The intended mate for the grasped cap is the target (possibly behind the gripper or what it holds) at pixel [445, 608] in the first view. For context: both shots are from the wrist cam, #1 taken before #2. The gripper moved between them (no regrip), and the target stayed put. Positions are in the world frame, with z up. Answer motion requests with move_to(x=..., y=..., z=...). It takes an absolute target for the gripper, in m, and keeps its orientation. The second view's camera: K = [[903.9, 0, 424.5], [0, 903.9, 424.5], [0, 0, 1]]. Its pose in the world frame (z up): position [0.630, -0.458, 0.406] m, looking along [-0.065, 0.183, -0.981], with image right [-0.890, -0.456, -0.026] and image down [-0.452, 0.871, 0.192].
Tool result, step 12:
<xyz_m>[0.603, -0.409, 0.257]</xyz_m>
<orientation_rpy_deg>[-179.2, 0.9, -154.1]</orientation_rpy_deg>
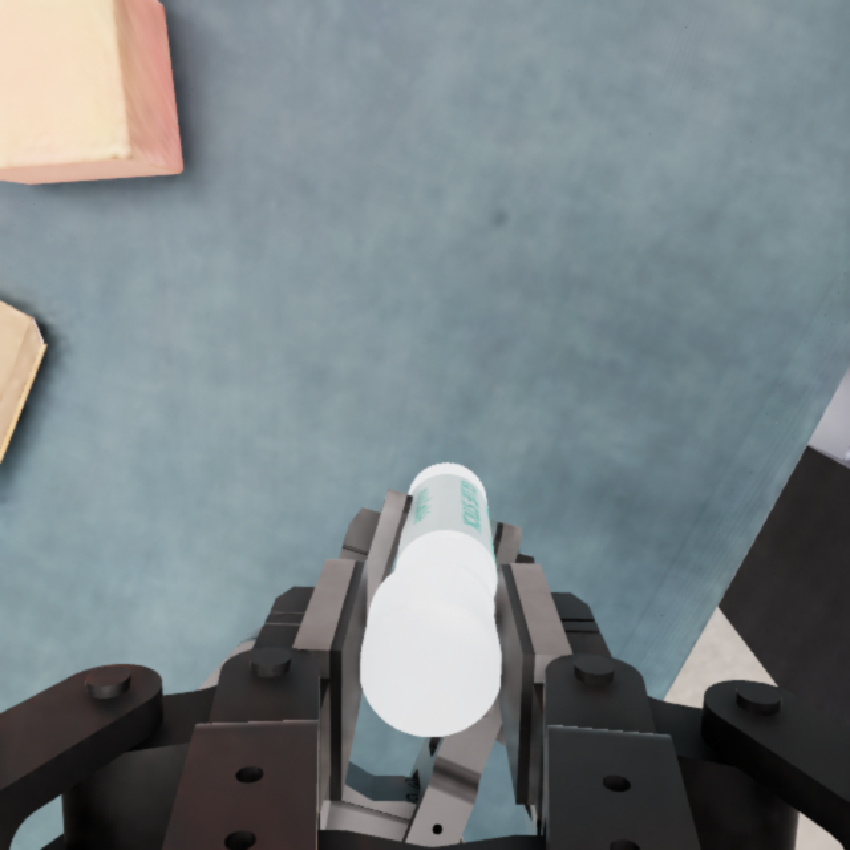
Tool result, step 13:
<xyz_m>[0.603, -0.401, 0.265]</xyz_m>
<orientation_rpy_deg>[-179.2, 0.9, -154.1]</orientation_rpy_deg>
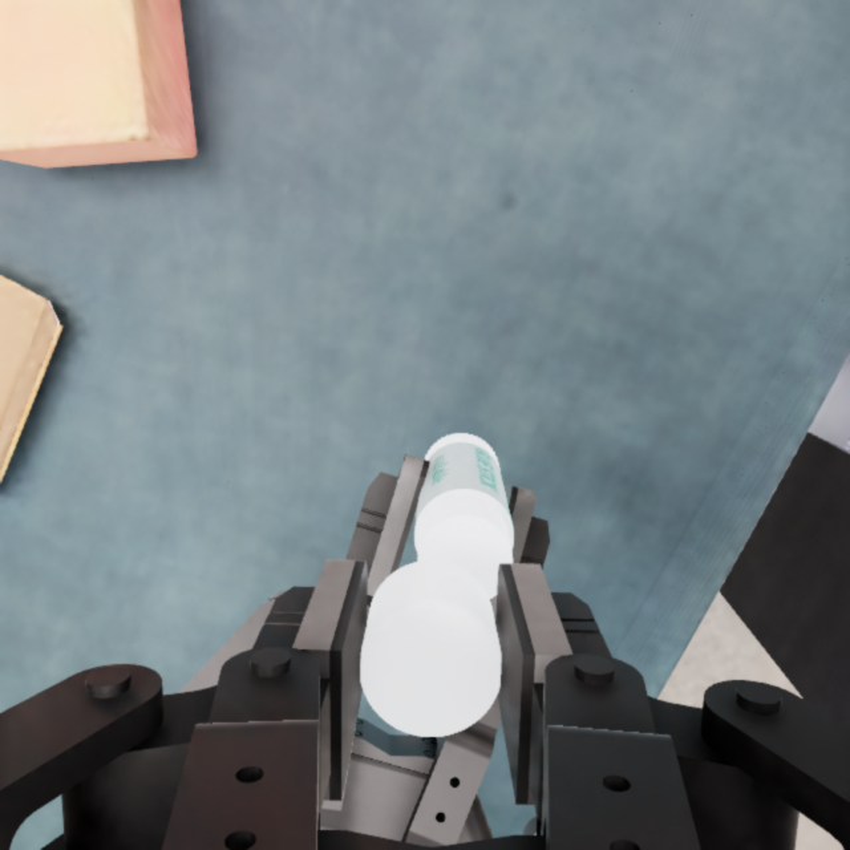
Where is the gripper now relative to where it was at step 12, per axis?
[0.000, 0.008, 0.008]
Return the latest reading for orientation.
[-179.2, 0.9, -154.1]
